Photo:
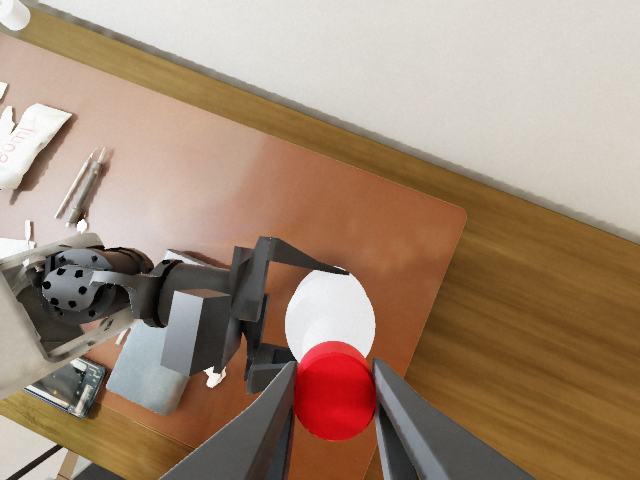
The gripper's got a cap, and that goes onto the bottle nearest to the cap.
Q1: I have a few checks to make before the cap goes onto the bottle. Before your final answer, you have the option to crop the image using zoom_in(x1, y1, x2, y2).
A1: zoom_in(260, 280, 420, 440)
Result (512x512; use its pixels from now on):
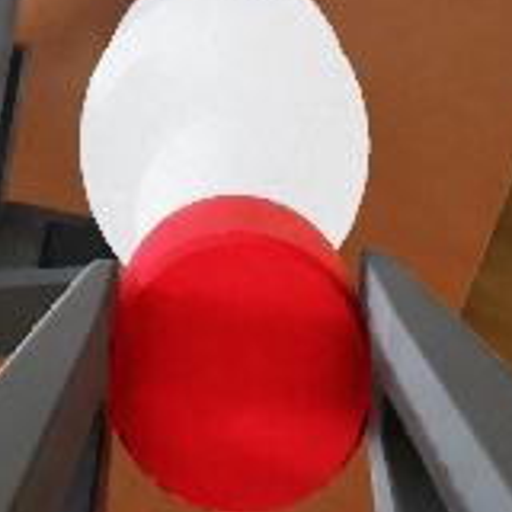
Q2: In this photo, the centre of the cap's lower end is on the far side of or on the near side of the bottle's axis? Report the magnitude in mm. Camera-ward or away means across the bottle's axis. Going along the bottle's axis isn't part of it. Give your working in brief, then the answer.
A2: Leading end at [235, 317], bottle at [221, 272]
Gap along the axis ≈ 24.3 mm
Pushed straight on, it lands at [234, 248]
Its miss has a component of 24.4 px to the near side
Scale that way ≈ 6.56 px/mm
Offset = 24.4 / 6.56 = 3.7 mm
Answer: near side, 3.7 mm
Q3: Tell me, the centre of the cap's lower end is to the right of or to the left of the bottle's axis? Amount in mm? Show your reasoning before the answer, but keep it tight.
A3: Leading end at [235, 317], bottle at [221, 272]
Gap along the axis ≈ 24.3 mm
Pushed straight on, it lands at [234, 248]
Its miss has a component of 12.6 px right
Scale that way ≈ 6.37 px/mm
Offset = 12.6 / 6.37 = 2.0 mm
Answer: right, 2.0 mm
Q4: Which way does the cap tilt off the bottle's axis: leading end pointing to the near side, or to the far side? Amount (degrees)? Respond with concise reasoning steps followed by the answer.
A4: If it were straight, the cap would be seen about 23° from end-on
It's seen about 22° from end-on
Its rear end leans 23 - 22 = 1° to the near side, so its leading end points to the far side
Answer: far side, 1°
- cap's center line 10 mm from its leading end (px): [238, 353]
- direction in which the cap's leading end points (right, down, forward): [0.02, 0.09, 1.00]
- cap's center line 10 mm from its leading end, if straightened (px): [236, 355]
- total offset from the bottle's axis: 4.2 mm
